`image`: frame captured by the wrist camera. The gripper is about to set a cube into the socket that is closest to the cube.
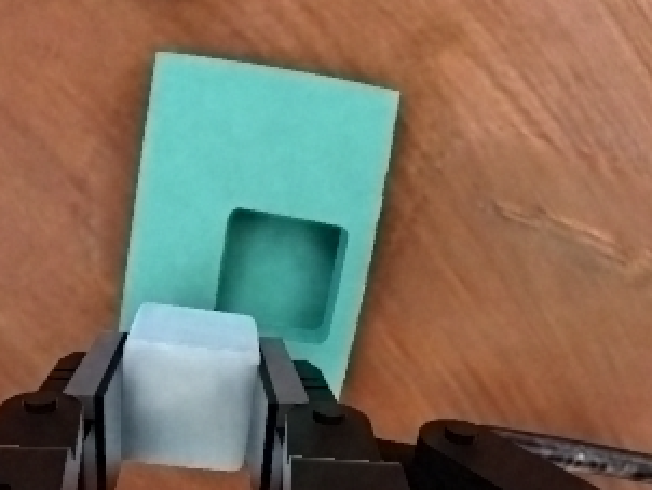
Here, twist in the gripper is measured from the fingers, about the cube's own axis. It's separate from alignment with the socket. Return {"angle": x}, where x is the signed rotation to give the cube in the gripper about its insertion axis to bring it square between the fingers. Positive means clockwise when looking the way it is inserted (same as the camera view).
{"angle": -5}

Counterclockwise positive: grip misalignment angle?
-5°

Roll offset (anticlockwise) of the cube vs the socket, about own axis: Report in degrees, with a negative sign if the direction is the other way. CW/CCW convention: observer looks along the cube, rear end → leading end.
1

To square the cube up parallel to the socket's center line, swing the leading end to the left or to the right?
Right

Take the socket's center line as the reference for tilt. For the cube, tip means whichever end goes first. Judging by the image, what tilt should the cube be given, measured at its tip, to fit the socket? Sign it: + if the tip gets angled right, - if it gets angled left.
5°

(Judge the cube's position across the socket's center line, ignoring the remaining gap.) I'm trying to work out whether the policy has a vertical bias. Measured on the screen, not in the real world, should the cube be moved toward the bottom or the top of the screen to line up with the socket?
Top

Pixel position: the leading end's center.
[190, 365]

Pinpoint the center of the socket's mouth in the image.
[279, 278]

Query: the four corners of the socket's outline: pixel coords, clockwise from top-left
[229, 205], [350, 227], [325, 349], [209, 328]

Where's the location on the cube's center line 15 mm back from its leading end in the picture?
[189, 393]

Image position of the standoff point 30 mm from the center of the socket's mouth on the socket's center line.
[285, 308]

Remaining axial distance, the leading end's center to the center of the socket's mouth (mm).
Hard to tell when looking along the axis: about 16 to 32 mm. A side view would settle it.

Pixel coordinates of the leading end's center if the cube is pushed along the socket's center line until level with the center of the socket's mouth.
[200, 334]

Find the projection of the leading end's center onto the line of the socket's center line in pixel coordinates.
[284, 301]
